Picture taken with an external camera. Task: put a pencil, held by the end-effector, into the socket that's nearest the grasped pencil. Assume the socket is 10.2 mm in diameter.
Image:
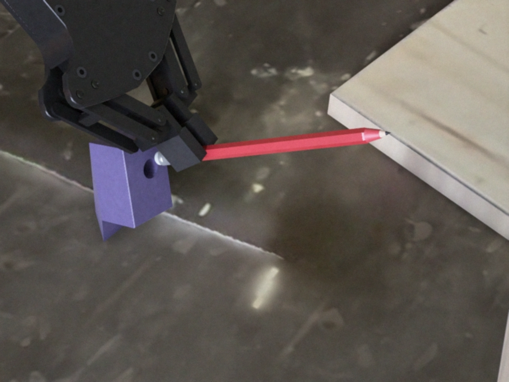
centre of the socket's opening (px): [150, 168]
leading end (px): [157, 158]
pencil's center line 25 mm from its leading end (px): [197, 153]
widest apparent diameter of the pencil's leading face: 14 px
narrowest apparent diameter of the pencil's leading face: 9 px
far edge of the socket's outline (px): [157, 169]
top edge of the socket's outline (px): [152, 158]
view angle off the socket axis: 48.1 deg
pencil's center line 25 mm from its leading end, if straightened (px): [196, 165]
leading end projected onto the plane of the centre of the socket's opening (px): [146, 156]
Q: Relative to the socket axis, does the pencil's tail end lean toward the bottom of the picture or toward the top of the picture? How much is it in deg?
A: 12.9 deg up
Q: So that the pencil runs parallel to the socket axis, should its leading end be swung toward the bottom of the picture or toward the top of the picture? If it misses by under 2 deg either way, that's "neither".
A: up
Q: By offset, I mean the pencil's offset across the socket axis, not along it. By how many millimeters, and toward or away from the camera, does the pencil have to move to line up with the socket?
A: 4.4 mm away from the camera.
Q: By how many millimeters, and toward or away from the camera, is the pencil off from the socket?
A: 4.4 mm toward the camera.
